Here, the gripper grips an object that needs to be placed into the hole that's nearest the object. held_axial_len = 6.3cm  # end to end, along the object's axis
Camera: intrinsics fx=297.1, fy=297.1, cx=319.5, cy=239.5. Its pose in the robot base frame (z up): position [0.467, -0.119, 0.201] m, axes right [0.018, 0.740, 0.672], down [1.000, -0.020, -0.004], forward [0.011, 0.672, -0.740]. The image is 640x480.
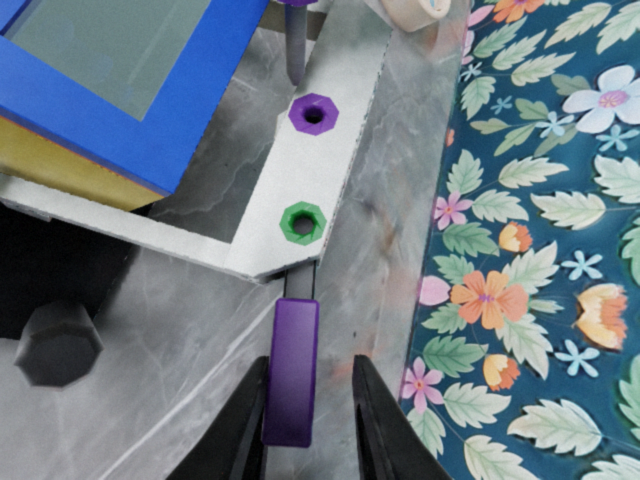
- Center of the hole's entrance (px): (313,113)
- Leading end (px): (295,83)
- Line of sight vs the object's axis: 48.3 degrees
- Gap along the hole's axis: 6 mm
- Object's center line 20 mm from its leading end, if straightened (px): (290,26)
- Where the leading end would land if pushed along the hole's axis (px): (296,97)
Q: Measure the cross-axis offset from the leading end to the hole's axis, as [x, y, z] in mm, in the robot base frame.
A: [6.9, 3.1, 5.6]
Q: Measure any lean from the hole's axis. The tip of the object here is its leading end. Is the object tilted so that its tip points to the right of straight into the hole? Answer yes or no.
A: no
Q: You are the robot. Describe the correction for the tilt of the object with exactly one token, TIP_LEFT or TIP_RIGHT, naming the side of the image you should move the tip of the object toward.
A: TIP_RIGHT
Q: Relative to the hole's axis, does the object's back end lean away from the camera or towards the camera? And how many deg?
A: Away, 3.7 degrees
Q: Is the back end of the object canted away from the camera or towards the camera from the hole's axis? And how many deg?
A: Away, 3.7 degrees
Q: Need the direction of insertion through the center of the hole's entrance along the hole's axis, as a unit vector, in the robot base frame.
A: [0.30, 0.63, -0.72]
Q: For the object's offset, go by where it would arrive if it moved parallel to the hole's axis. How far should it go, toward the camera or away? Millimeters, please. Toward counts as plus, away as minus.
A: +7 mm
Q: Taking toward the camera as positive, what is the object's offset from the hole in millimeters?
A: -7 mm
